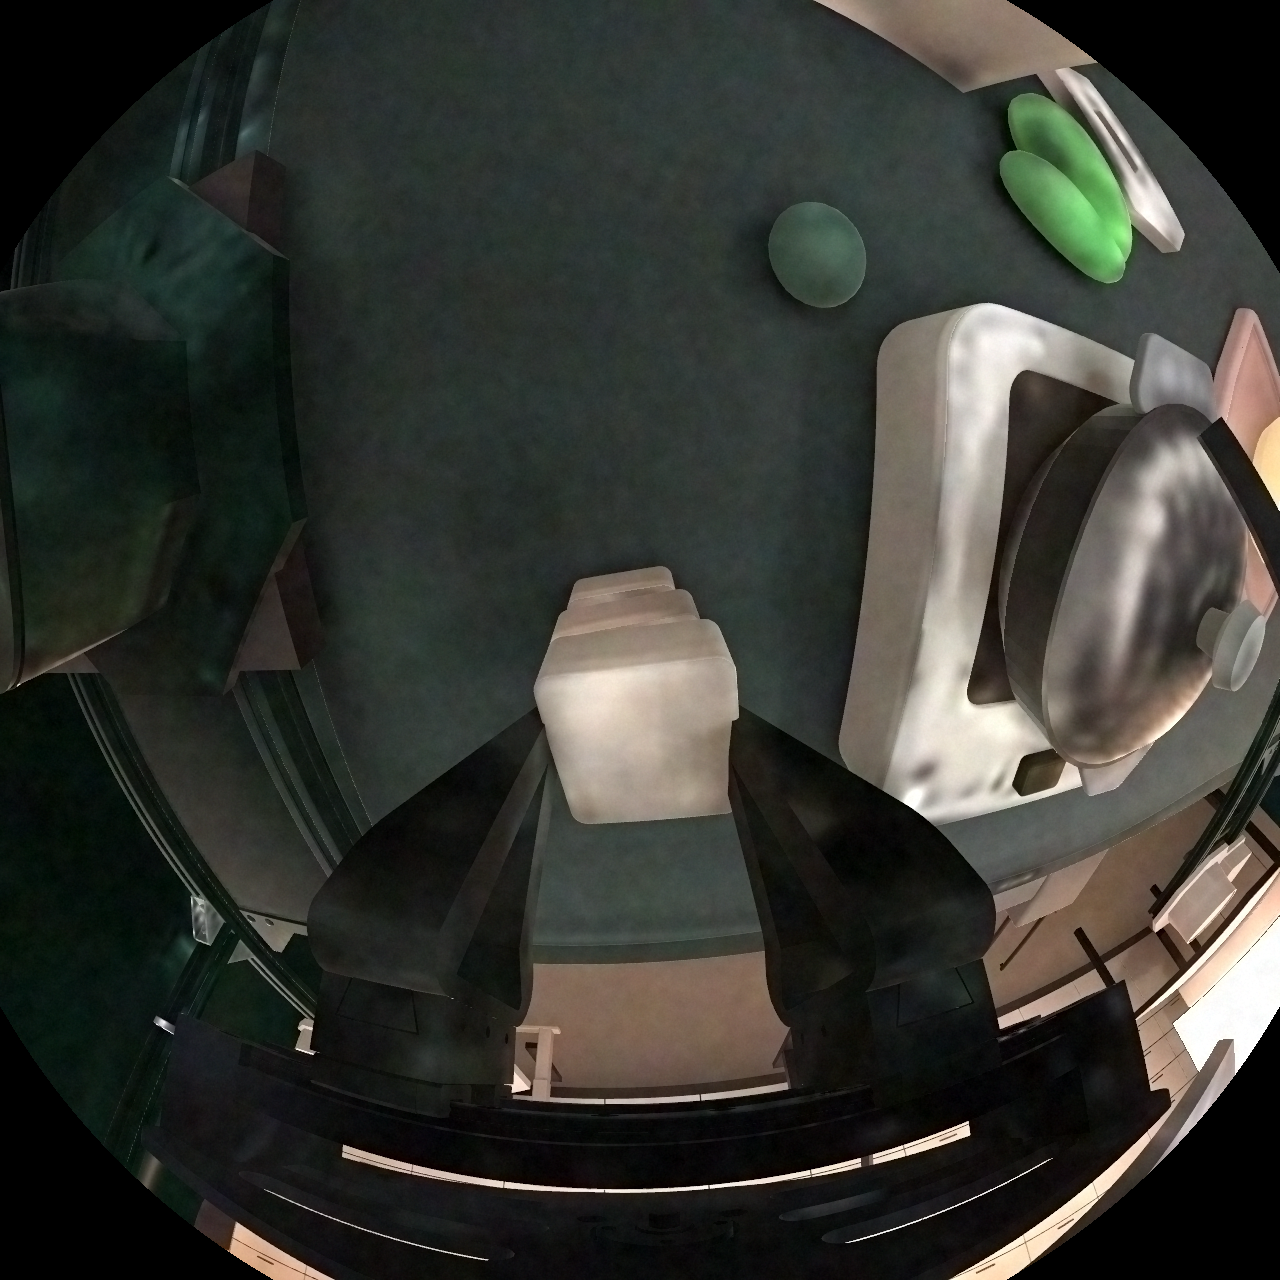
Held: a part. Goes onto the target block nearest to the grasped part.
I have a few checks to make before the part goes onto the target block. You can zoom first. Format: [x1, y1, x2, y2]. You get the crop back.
[450, 450, 800, 800]
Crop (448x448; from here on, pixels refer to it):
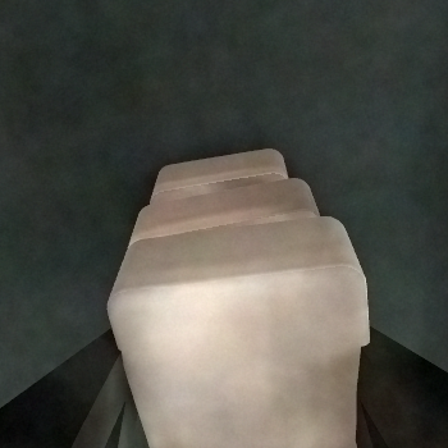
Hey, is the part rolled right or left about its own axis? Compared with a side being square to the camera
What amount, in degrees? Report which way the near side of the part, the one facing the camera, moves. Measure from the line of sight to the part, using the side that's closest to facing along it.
6° left
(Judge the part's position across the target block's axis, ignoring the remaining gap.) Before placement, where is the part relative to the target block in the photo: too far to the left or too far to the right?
It's too far to the right.
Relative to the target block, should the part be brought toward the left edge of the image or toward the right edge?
It should be brought toward the left edge.
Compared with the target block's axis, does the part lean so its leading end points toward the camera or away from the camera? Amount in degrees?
2° away
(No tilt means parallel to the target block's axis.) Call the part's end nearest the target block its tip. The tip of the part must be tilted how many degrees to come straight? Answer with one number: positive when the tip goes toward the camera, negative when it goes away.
+2°
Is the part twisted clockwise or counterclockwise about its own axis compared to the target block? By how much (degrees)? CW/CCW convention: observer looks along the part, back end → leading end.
1° clockwise
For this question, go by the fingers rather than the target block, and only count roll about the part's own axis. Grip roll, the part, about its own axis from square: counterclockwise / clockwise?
counterclockwise
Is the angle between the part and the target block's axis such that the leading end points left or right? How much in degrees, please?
1° right
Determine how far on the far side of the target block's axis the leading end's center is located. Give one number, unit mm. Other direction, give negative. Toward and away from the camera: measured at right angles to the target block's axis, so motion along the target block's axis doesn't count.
-5.4
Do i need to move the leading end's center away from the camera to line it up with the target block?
yes
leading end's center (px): (248, 323)
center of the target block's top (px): (232, 308)
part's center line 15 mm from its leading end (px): (249, 367)
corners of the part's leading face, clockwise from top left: (122, 240), (344, 209), (358, 394), (167, 418)
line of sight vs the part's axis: 30°
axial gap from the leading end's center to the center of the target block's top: 15.2 mm
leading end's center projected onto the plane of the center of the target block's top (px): (245, 285)
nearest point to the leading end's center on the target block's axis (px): (233, 348)
